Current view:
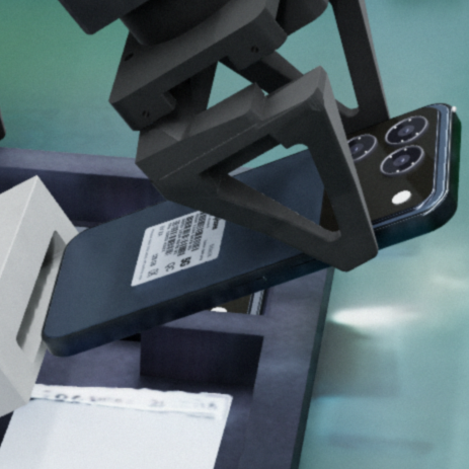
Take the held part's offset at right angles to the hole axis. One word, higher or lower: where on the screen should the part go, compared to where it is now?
higher
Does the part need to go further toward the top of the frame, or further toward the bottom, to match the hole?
Further toward the top
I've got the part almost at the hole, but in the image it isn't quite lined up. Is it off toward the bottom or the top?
bottom
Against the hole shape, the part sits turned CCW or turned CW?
CCW
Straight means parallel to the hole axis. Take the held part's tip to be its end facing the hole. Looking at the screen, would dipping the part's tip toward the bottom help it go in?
Yes
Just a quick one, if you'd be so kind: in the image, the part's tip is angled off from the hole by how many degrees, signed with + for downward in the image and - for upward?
-5°
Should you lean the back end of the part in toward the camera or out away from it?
toward
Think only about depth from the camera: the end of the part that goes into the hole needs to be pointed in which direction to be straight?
Away from the camera
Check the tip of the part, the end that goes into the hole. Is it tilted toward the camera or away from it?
Toward the camera
